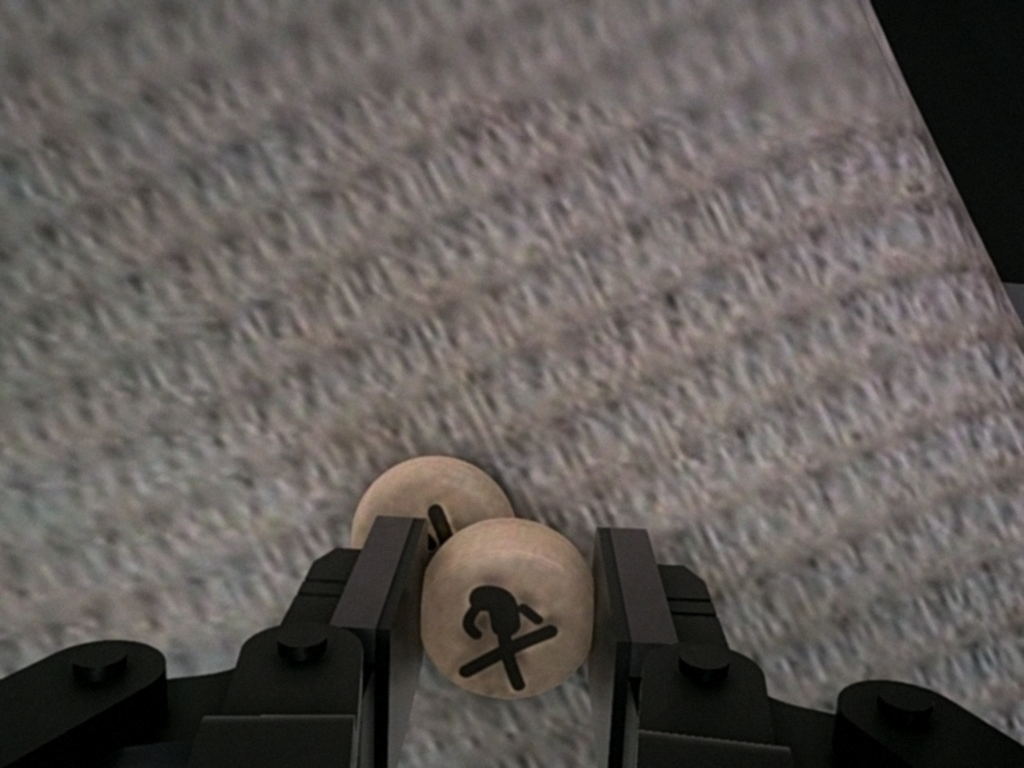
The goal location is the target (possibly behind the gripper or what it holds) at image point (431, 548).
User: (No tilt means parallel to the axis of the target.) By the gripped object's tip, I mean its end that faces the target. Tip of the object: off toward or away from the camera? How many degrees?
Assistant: Toward, 15°

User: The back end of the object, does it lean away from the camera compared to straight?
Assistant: Yes

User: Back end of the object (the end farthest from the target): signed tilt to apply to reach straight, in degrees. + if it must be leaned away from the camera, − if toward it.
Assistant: -15°

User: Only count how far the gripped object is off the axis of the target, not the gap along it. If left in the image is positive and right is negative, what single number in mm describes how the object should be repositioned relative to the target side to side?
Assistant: +12.1 mm

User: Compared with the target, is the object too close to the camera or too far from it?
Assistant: Too far
